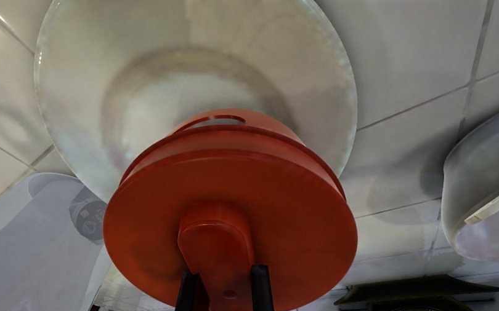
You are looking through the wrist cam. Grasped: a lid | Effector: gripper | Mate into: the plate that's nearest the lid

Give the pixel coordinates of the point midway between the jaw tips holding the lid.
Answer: [228, 275]
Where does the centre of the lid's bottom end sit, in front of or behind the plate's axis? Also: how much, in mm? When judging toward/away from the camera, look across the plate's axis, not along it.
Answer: behind, 8.2 mm
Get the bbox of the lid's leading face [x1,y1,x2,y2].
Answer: [151, 108, 314, 246]
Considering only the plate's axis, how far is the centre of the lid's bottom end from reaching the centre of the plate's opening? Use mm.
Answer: 13.9 mm
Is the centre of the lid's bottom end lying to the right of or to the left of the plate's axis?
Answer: right
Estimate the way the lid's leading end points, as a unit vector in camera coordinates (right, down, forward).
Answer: [0.05, -0.58, 0.81]
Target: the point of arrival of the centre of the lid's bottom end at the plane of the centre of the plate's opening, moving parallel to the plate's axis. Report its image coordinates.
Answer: [232, 181]
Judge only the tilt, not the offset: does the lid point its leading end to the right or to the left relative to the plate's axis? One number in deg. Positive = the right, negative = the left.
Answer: +1
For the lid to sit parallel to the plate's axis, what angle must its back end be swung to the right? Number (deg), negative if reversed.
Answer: +1
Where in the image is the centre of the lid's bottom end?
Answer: [231, 194]
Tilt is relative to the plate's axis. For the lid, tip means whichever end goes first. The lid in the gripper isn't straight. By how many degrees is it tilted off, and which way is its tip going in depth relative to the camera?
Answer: 11°, tip away from the camera
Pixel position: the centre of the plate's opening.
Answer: [200, 167]
